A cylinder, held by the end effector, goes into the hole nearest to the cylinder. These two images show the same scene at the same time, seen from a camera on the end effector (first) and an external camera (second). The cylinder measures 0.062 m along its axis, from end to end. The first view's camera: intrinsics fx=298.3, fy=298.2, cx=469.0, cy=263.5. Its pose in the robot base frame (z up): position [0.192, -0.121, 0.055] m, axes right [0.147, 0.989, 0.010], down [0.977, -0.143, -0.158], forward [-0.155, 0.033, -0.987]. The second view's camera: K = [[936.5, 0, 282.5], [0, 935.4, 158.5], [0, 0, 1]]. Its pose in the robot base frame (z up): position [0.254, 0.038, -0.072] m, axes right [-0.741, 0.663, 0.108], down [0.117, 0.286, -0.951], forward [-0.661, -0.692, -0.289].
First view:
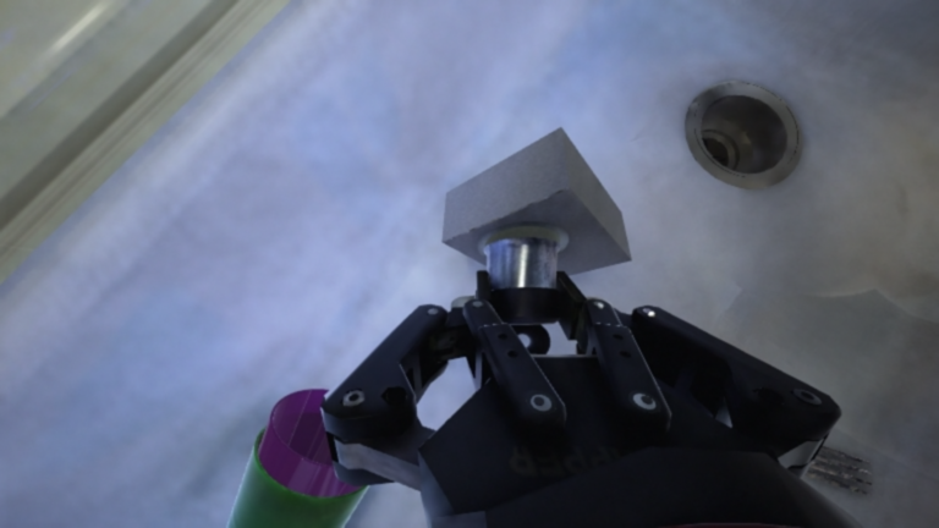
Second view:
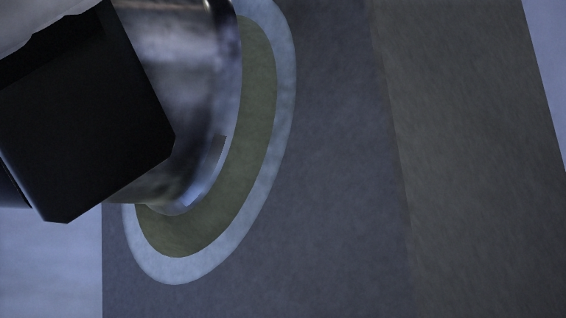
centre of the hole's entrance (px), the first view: [521, 245]
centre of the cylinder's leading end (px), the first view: [521, 249]
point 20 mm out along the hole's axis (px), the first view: [523, 277]
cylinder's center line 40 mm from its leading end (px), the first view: [522, 321]
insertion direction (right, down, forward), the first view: [0.04, -0.90, 0.43]
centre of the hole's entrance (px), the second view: [198, 134]
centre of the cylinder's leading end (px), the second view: [178, 91]
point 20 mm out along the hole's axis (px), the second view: [91, 106]
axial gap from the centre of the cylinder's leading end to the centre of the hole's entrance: 5.4 mm
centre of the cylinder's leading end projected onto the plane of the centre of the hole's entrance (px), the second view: [205, 99]
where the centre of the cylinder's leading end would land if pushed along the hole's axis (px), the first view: [521, 240]
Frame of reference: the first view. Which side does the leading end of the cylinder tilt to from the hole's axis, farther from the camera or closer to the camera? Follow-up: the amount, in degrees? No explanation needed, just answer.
closer, 11°
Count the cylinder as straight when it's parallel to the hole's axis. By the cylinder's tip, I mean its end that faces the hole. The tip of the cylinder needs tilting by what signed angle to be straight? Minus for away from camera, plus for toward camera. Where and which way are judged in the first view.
-11°
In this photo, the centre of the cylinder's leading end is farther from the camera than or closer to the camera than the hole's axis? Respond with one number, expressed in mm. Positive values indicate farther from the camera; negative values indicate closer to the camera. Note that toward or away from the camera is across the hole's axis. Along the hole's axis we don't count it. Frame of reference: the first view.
-6.1
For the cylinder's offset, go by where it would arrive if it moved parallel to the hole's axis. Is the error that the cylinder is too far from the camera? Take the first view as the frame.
No
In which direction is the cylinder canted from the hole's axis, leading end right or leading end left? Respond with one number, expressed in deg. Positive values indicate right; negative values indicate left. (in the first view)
1
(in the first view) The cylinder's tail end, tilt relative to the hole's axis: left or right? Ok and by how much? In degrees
left, 1°
